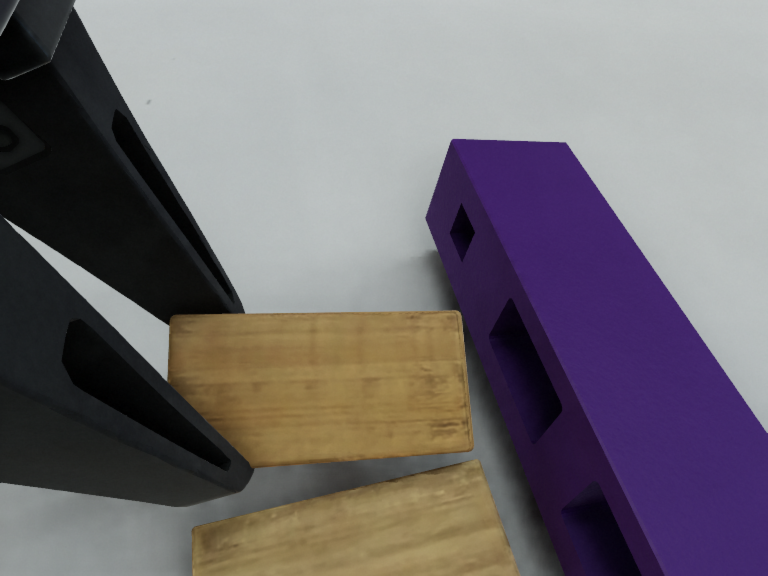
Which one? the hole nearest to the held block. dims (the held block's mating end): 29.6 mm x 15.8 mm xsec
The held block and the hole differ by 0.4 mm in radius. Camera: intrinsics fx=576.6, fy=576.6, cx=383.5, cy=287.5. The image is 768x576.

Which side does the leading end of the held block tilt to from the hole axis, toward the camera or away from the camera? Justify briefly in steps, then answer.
If it were straight, the held block would be seen about 67° from end-on
It's seen about 70° from end-on
Its rear end leans 70 - 67 = 3° away from the camera, so its leading end points toward the camera
Answer: toward
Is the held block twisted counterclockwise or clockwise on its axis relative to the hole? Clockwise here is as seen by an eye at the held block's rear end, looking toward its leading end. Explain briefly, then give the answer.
Across its leading end, its midline runs from (450, 316) to (463, 452)
Matched to the hole, that would run from (442, 328) to (473, 445)
So it's rolled about 25° clockwise
Answer: clockwise
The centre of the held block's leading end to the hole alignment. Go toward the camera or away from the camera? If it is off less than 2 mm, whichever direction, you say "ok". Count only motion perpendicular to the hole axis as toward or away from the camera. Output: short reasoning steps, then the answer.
Leading end at (456, 382), hole at (521, 369)
Gap along the axis ≈ 16.7 mm
Pushed straight in, it lands at (523, 375)
Its miss has a component of 1.4 px toward the camera
Scale that way ≈ 2.21 px/mm
Offset = 1.4 / 2.21 = 0.6 mm
Answer: ok
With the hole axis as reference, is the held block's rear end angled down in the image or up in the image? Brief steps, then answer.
Leading end at (456, 382)
50 mm back along its center line: (221, 392)
If it were straight, that would be at (221, 406)
The difference has a component of 14.0 px up in the image
At about 5.12 px/mm, that's 14.0 / 5.12 = 2.7 mm
Its rear end leans asin(2.7 / 50) = 3° that way, so its leading end points down in the image
Answer: up
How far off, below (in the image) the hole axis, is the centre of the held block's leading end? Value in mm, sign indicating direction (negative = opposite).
+1.5
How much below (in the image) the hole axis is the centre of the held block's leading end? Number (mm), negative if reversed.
+1.5
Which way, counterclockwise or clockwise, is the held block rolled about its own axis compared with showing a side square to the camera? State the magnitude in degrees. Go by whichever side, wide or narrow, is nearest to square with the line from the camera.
counterclockwise, 5 degrees
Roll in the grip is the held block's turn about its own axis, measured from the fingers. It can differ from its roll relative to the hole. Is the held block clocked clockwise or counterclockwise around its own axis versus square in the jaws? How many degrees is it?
clockwise, 25 degrees
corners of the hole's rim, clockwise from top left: (510, 295), (564, 409), (532, 446), (487, 337)
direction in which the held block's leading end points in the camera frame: [0.97, 0.00, 0.22]
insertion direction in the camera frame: [0.96, -0.05, 0.29]
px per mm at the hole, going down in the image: 4.4
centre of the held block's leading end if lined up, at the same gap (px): (454, 375)
